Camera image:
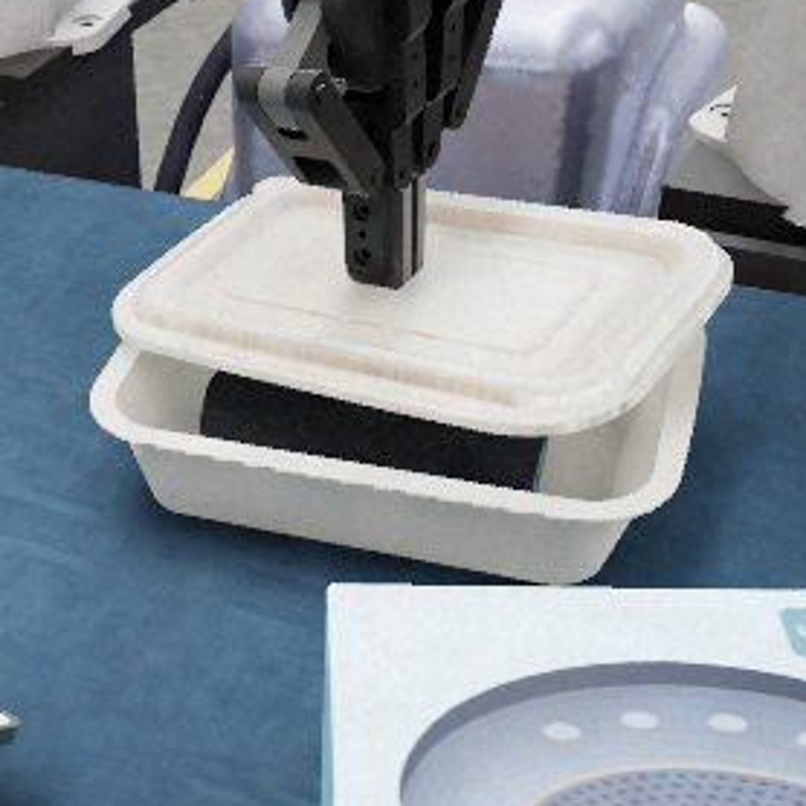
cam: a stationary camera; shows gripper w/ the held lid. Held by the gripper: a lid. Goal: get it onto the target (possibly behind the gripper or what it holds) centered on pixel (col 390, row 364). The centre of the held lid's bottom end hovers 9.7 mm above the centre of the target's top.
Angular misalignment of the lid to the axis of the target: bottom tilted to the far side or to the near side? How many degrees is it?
2° to the near side
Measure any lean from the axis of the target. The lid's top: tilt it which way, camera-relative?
Toward the camera.
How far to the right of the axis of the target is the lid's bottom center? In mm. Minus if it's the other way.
2
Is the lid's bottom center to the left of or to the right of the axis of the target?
Right
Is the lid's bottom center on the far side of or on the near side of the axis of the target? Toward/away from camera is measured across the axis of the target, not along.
Far side
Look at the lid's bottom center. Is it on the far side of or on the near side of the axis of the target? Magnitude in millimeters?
29 mm to the far side
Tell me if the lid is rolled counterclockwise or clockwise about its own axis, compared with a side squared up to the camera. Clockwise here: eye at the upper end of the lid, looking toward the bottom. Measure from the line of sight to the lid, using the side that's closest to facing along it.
Clockwise
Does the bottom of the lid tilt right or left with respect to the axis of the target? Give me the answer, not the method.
Right
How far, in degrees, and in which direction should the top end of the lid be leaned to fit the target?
5° to the right
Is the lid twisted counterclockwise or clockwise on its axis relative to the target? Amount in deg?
15° clockwise
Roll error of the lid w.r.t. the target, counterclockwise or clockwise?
Clockwise
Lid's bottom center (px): (402, 294)
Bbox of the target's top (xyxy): [96, 251, 705, 515]
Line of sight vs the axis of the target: 56°
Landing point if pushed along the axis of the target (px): (400, 318)
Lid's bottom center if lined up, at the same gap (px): (392, 339)
